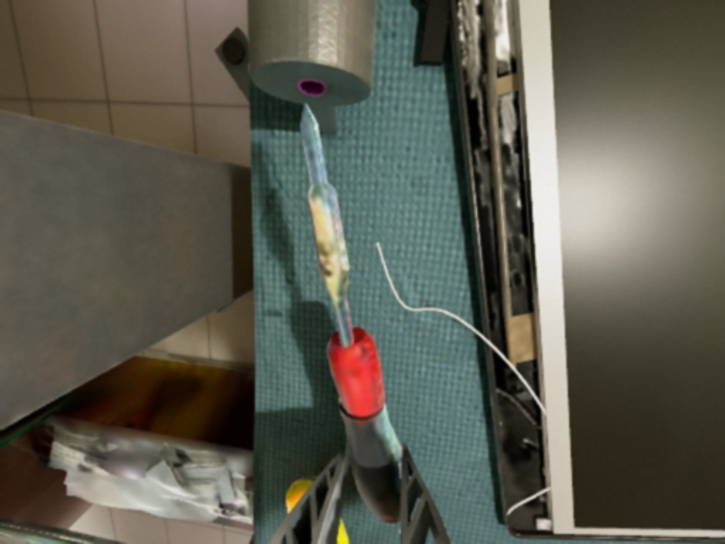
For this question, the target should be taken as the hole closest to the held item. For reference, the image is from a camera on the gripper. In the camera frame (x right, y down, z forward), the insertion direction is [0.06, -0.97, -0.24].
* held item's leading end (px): [304, 103]
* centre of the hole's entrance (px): [312, 88]
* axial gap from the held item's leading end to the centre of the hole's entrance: 4.4 mm
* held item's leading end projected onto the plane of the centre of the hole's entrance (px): [304, 84]
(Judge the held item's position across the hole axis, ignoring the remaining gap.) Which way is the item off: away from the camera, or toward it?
toward
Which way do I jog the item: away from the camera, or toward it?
away
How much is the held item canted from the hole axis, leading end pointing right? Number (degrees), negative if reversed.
-16
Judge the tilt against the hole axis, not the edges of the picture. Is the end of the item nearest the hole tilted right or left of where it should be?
left
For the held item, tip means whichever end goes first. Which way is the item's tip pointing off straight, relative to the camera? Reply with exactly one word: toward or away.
toward
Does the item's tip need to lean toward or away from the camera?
It needs to lean away from the camera.
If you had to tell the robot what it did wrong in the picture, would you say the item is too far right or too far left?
I'd say it's too far left.
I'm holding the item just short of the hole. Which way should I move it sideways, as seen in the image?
Right.
